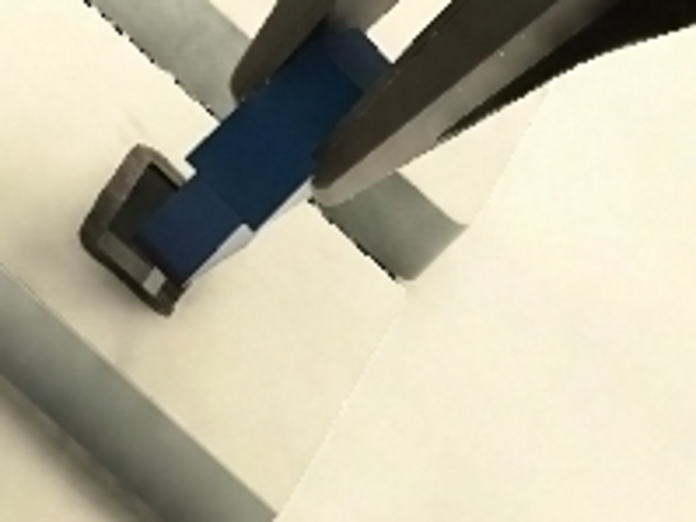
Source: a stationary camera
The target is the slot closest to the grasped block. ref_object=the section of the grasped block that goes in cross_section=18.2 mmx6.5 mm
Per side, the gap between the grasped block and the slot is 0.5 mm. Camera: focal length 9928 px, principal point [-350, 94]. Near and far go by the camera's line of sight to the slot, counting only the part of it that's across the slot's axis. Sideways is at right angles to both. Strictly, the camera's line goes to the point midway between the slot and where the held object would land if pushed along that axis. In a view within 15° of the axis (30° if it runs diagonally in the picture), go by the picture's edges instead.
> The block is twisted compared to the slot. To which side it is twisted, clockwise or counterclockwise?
Clockwise
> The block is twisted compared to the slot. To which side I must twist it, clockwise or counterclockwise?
Counterclockwise
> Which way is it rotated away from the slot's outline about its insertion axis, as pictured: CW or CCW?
CW
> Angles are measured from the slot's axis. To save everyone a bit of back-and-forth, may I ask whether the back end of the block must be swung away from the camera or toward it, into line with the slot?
Toward
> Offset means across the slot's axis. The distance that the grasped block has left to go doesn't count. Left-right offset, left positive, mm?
-3 mm
